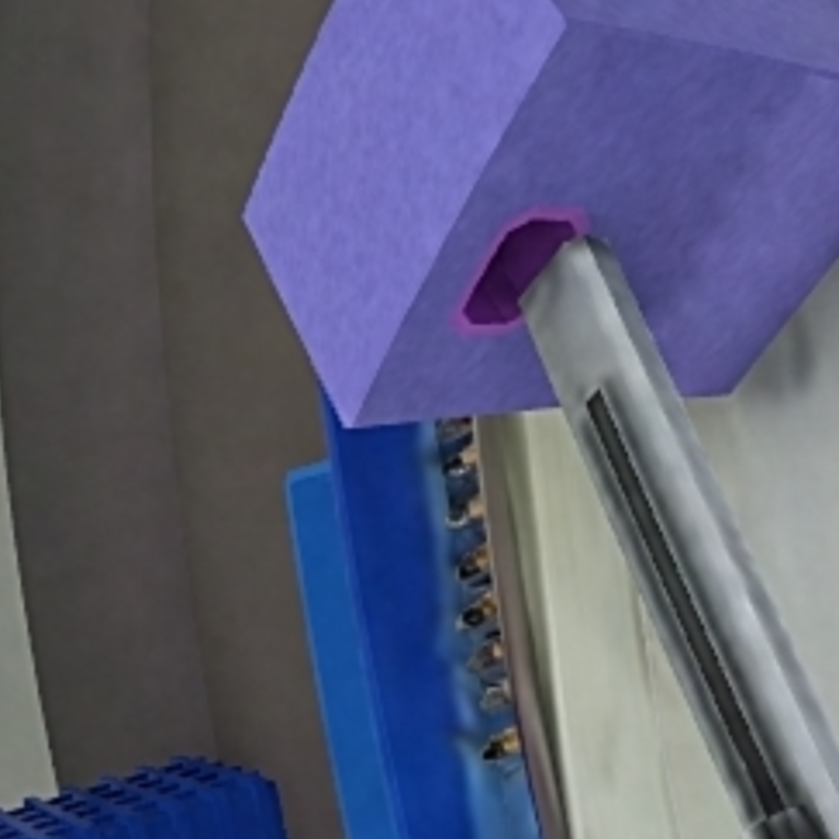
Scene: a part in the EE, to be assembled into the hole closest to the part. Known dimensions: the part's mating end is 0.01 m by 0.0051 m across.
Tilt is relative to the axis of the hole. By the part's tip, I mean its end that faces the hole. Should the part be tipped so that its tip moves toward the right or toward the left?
Its tip should move toward the left.
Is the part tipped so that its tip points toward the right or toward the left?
Its tip points toward the right.
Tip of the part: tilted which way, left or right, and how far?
7.9° to the right
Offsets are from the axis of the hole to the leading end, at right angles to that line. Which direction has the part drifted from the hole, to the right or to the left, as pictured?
It has drifted to the right.
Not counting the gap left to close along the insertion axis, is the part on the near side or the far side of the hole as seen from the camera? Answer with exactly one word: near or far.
near
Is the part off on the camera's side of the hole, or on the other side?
the camera's side
